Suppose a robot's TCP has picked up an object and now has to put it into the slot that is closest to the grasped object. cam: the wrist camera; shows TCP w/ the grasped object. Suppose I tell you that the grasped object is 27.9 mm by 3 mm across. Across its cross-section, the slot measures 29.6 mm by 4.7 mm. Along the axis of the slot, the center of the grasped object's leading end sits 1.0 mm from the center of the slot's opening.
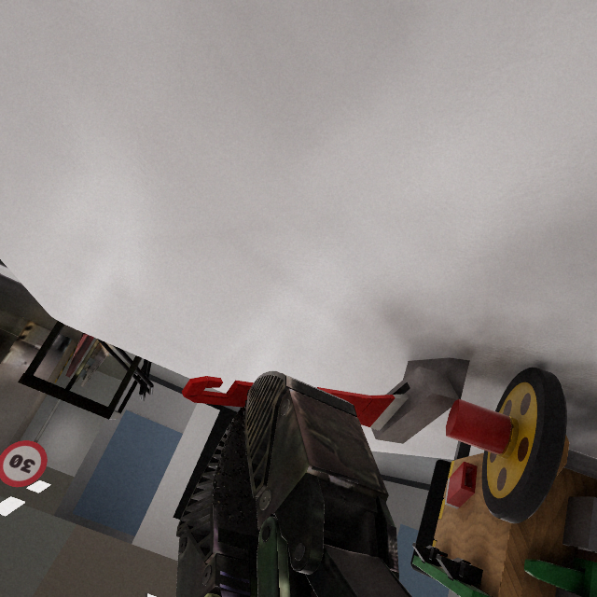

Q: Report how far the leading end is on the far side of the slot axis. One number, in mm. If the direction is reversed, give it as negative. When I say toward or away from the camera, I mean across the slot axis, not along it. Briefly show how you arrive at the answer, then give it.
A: Leading end at [392, 412], slot at [391, 399]
Gap along the axis ≈ 1.0 mm
Pushed straight in, it lands at [393, 412]
Its miss has a component of 4.5 px nearer to the camera
Scale that way ≈ 1.32 px/mm
Offset = 4.5 / 1.32 = 3.4 mm
Final answer: -3.4

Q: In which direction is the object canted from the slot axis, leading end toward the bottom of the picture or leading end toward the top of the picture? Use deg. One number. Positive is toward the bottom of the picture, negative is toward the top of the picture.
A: -3

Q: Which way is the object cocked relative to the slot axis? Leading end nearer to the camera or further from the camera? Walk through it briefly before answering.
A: If it were straight, the object would be seen about 41° from end-on
It's seen about 33° from end-on
Its tail end leans 41 - 33 = 8° nearer to the camera, so its leading end points further from the camera
Final answer: Further

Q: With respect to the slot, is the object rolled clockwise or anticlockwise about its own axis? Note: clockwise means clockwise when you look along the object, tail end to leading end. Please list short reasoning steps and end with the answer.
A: Across its leading end, its midline runs from [377, 429] to [407, 395]
Matched to the slot, that would run from [375, 425] to [410, 399]
So it's rolled about 11° anticlockwise
Final answer: Anticlockwise

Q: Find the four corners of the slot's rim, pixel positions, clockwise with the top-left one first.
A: [373, 410], [407, 381], [410, 388], [376, 416]

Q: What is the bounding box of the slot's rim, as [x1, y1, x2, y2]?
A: [373, 381, 410, 416]

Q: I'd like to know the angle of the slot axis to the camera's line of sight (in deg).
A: 41°

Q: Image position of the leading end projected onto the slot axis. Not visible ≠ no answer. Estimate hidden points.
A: [390, 399]

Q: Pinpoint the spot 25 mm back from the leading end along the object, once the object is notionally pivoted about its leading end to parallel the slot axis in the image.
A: [362, 406]

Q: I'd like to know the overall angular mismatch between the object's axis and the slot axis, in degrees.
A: 8°
